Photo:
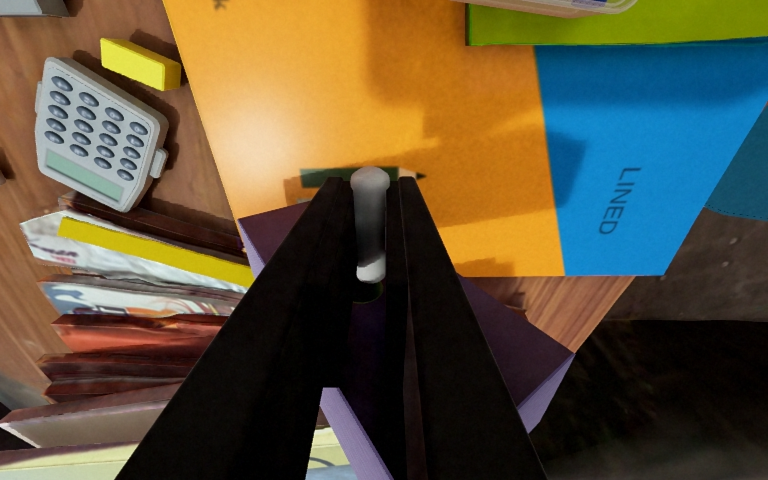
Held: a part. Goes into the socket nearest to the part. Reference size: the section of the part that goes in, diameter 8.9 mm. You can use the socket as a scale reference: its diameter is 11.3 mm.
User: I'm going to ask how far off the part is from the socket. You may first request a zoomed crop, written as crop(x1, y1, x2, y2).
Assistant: crop(280, 150, 460, 330)
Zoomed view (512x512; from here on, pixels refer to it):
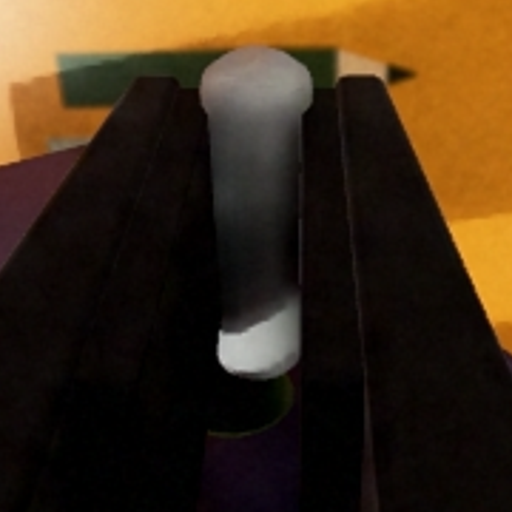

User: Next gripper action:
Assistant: Move the part 2.7 mm left and 1.4 mm to the near side. Then slide it straight in.

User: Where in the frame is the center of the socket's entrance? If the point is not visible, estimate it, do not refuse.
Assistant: (233, 393)

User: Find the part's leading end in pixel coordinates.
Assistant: (259, 362)

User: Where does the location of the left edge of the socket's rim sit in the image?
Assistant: (176, 396)

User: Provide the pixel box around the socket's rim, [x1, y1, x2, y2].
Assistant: [177, 358, 289, 433]

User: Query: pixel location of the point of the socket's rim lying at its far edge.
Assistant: (233, 358)

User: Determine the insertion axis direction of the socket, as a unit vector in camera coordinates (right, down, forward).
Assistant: [0.00, 0.85, 0.53]

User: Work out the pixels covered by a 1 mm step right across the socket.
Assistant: 9.9

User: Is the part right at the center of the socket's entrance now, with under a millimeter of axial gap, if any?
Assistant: no

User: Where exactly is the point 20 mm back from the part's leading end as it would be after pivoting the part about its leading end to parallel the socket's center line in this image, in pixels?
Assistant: (255, 186)

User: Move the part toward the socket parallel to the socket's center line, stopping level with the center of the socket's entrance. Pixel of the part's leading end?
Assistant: (259, 383)

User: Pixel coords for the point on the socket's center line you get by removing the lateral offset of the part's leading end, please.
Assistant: (232, 372)
